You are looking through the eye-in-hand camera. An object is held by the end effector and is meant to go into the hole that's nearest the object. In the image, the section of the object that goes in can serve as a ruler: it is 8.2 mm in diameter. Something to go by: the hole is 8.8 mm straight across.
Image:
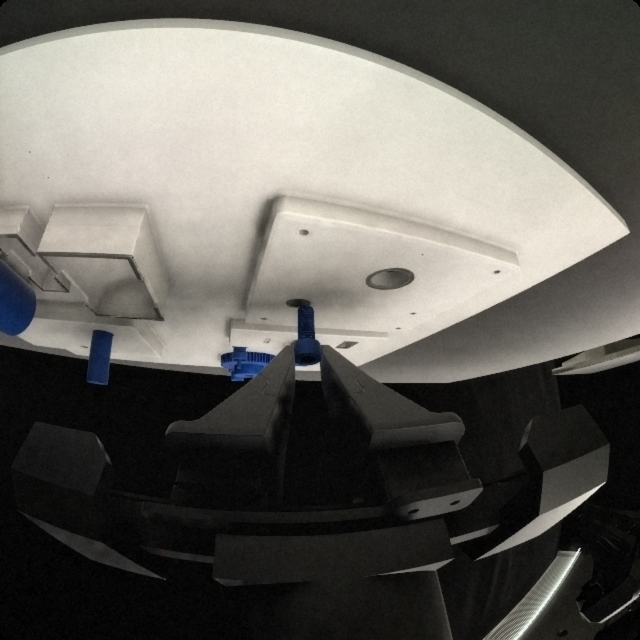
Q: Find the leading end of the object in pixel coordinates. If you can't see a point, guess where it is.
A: (305, 309)

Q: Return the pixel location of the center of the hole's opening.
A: (298, 303)

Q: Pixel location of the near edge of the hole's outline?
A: (298, 300)

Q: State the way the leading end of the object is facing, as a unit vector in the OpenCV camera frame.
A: [-0.06, -0.82, 0.57]

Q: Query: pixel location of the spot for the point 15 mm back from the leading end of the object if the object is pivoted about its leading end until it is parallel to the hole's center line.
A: (306, 338)

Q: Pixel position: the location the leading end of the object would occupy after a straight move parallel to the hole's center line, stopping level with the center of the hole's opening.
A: (305, 303)

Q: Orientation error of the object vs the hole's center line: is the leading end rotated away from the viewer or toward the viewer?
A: Away

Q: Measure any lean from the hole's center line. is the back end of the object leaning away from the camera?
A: no

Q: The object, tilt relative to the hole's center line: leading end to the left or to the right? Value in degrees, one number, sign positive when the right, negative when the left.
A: -1

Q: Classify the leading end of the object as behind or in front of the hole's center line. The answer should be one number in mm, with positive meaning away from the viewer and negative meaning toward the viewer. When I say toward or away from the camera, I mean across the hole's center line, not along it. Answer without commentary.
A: 0.1
